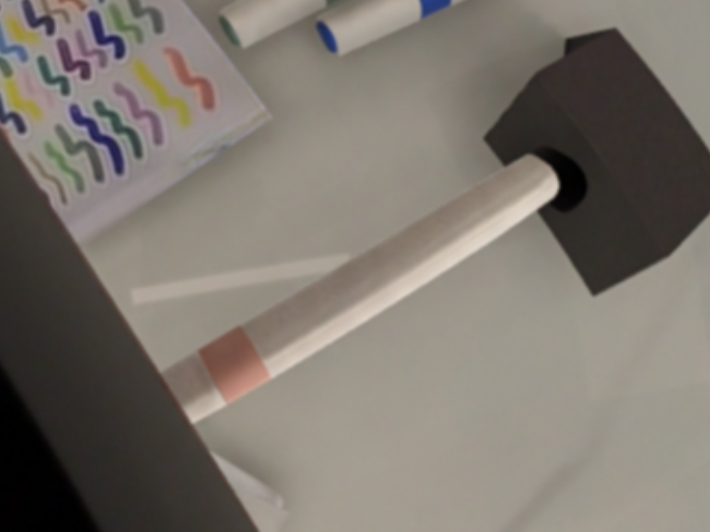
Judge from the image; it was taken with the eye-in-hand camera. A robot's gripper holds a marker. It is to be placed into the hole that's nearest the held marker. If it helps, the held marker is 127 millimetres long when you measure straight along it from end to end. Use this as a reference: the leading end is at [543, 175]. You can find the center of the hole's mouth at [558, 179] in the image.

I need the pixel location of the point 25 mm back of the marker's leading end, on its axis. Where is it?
[470, 222]
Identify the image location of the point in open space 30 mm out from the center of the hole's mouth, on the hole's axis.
[488, 229]
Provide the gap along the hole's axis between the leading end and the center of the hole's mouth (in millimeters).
11
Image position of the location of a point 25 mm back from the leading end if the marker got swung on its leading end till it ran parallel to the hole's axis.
[480, 219]
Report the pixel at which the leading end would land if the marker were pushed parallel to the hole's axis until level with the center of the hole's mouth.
[567, 159]
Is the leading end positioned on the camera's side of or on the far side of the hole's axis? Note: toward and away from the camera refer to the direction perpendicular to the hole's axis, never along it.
camera's side
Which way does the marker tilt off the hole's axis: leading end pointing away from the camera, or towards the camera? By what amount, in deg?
11° towards
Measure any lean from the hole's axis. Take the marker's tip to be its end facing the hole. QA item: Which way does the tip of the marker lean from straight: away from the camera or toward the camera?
The tip leans 11° toward the camera.
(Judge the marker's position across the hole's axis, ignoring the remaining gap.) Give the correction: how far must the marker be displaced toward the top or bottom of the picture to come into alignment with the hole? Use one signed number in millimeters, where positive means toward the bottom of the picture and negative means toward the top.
+3 mm
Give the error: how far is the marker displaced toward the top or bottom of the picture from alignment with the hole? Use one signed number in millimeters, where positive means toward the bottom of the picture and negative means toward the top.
-3 mm
